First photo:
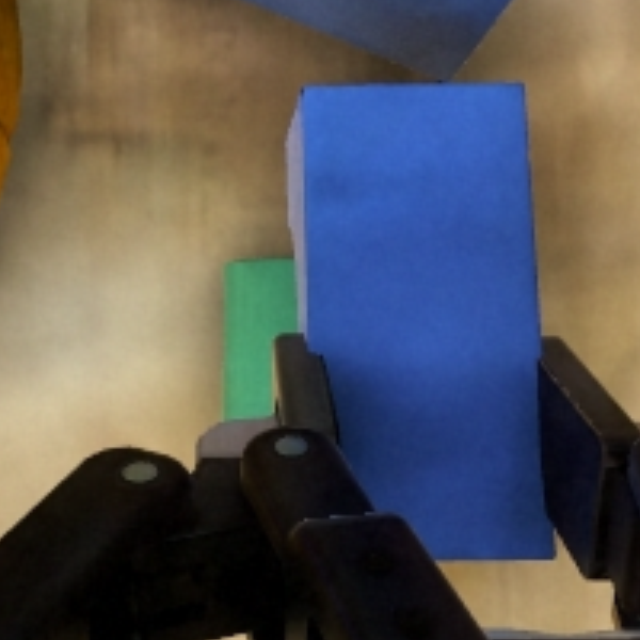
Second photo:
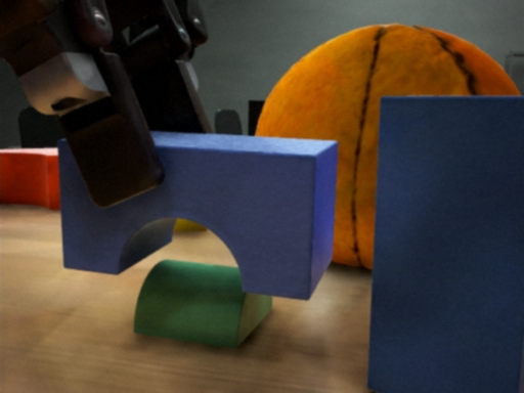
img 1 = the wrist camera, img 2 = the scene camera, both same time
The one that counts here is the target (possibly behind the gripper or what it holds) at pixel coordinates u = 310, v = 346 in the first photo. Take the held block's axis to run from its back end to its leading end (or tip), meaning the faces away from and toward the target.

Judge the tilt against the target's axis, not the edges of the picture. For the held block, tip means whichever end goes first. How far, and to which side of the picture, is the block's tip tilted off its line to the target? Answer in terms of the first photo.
3° to the left

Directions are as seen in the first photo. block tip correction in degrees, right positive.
3

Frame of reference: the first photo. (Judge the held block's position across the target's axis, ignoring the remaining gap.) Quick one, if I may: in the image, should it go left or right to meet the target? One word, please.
left

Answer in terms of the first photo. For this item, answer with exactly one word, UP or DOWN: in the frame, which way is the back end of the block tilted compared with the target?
UP

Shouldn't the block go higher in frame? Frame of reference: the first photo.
No

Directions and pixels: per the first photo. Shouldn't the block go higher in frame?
No

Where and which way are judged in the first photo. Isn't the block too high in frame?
Yes
